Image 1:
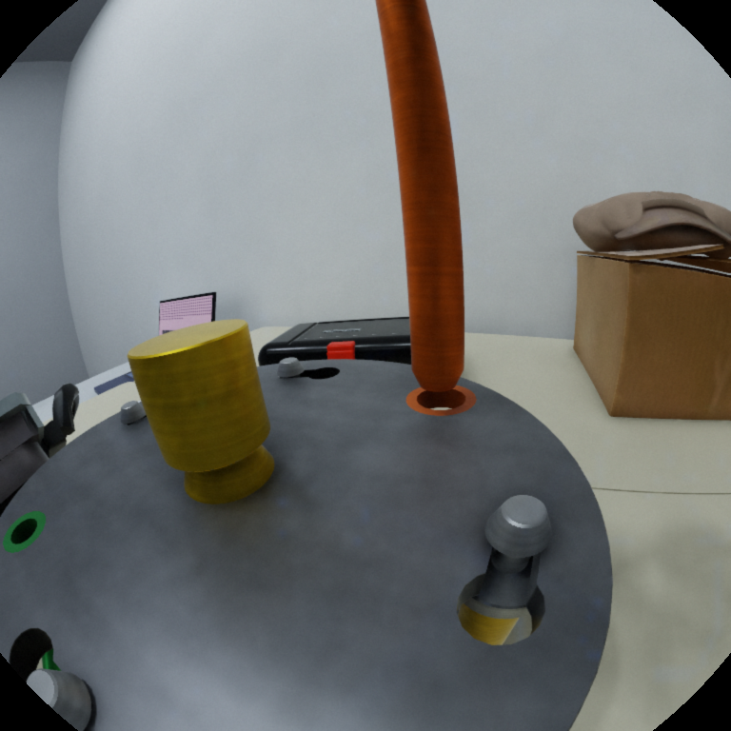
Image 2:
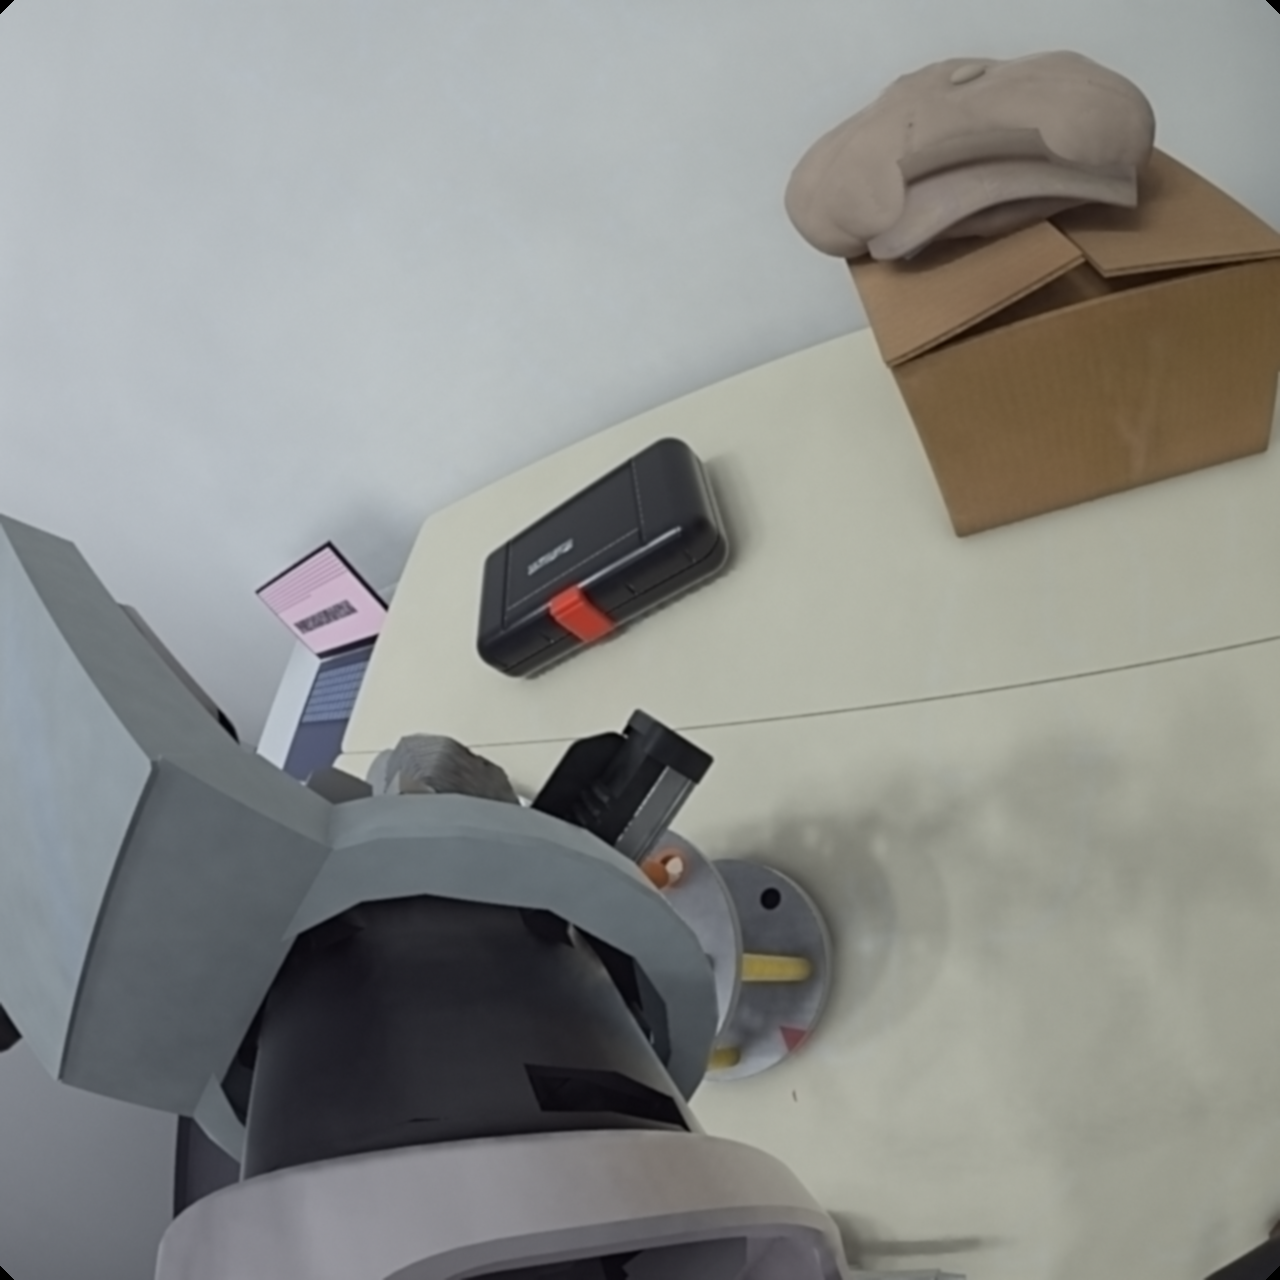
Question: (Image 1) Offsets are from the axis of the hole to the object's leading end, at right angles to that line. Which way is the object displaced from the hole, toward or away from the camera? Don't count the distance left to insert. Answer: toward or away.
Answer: toward
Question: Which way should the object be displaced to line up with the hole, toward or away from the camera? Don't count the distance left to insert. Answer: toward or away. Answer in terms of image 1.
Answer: away
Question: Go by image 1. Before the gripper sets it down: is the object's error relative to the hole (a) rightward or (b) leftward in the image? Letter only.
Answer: b
